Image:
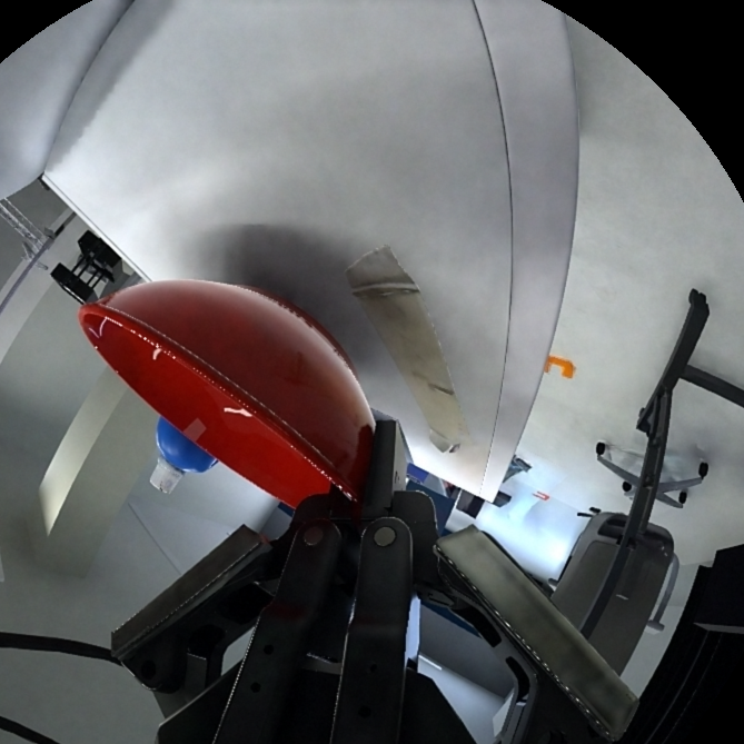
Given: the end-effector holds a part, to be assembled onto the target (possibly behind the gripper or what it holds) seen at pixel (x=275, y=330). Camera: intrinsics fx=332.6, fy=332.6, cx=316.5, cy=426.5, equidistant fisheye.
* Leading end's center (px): [280, 356]
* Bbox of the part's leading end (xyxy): [210, 284, 361, 413]
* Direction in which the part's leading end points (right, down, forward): [0.52, -0.79, 0.32]
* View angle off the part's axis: 65 degrees
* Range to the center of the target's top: 18.0 cm
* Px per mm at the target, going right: 1.9
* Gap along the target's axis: 13.6 mm
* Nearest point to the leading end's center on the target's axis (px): [260, 350]
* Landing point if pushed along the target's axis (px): [295, 334]

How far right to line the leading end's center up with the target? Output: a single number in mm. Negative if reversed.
-9.8

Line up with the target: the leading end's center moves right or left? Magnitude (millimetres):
Left, 9.8 mm

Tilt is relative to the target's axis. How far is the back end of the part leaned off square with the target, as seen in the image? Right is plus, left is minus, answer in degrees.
-3°

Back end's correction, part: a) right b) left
a

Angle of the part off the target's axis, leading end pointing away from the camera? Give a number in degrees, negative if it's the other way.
9

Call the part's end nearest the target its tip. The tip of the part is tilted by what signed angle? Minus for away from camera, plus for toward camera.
-9°

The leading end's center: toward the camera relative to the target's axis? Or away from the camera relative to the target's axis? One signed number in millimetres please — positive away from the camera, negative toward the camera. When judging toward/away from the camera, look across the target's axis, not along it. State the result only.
-13.3

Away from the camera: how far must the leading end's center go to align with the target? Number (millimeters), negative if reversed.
13.3
